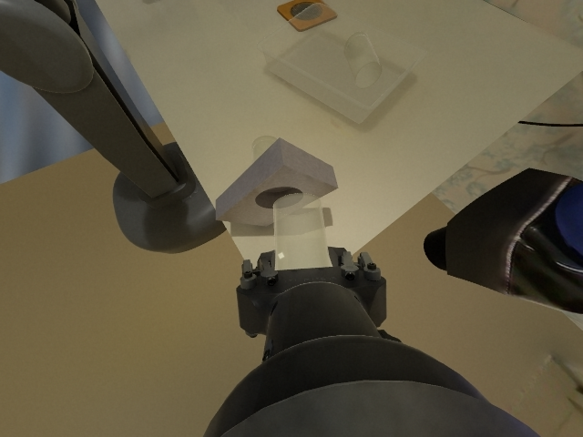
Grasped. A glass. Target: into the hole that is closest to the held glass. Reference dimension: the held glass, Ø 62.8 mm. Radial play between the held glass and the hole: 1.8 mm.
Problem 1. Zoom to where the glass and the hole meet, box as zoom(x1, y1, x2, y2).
zoom(230, 140, 380, 290)
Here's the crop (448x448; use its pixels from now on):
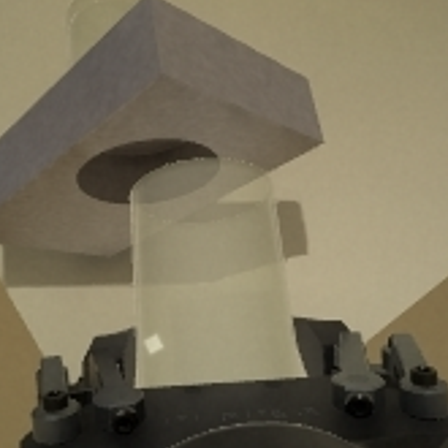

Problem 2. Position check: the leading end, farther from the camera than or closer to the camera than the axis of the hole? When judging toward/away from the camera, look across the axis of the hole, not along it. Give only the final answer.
Closer

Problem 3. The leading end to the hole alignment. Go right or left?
Left

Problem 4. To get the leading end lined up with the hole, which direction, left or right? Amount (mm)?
Left, 22.0 mm

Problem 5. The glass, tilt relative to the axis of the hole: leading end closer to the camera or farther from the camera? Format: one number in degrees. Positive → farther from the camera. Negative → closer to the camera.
+4

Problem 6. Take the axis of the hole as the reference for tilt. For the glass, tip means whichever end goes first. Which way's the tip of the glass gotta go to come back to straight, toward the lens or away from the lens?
Toward

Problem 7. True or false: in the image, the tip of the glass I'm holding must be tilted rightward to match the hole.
False

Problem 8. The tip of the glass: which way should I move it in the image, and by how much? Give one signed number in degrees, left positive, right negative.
4°

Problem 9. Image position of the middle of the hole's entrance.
(149, 175)

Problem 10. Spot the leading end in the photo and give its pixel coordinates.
(201, 194)

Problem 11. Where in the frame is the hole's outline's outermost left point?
(78, 186)

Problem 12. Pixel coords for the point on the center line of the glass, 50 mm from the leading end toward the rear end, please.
(211, 304)

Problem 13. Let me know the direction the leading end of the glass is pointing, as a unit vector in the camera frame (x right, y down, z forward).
[-0.07, -0.92, 0.39]

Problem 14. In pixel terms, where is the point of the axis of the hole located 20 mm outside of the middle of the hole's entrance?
(154, 215)

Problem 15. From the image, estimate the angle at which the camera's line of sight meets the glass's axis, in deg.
63°

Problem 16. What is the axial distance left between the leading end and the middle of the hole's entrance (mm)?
17.3 mm

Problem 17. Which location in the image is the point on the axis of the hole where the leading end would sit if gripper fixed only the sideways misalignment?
(154, 209)

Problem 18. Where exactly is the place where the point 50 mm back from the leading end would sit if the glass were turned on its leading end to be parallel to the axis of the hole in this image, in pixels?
(220, 305)

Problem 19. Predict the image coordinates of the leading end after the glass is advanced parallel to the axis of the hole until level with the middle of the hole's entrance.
(195, 159)
